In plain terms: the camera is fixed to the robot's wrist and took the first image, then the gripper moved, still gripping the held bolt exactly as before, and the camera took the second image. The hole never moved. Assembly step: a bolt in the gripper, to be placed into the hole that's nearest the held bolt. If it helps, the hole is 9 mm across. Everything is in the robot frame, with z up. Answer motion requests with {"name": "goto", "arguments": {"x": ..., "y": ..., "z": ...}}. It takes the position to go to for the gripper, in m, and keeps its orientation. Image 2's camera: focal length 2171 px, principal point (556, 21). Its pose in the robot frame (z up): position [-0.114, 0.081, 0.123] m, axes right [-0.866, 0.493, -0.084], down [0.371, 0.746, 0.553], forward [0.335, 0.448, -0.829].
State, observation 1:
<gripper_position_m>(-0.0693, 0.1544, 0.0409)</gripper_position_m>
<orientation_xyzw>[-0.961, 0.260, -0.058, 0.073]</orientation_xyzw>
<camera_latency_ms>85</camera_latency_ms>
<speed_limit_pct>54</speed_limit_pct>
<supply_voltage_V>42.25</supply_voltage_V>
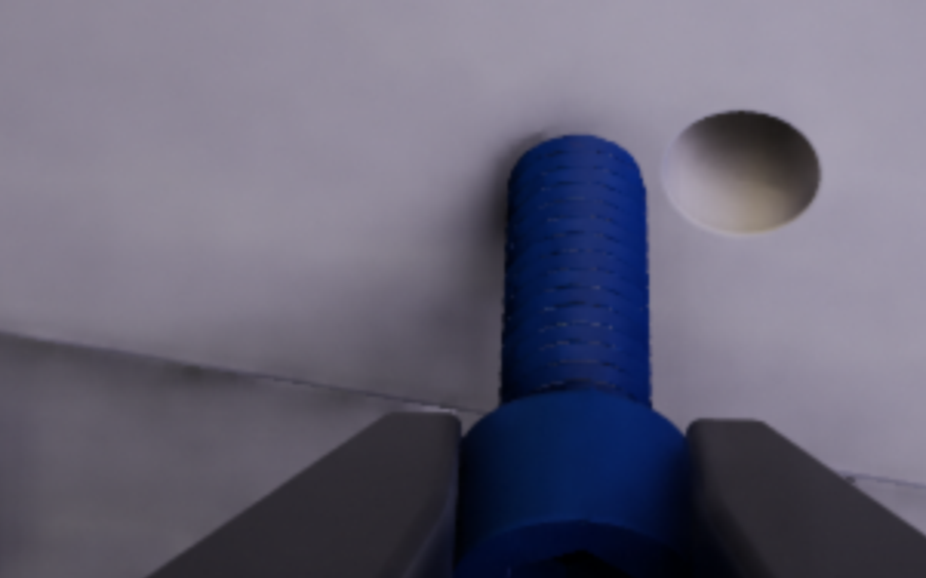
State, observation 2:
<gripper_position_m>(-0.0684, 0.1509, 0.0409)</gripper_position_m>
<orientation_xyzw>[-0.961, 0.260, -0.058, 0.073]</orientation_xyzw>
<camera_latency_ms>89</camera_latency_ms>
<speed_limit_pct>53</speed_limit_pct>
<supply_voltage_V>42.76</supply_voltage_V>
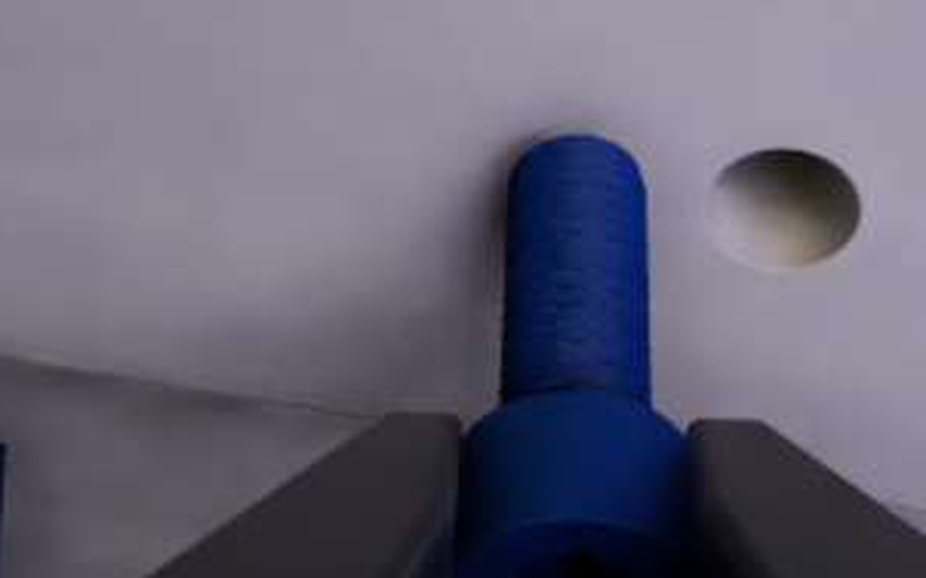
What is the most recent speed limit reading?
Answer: 53%

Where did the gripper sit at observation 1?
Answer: (-0.0693, 0.1544, 0.0409)
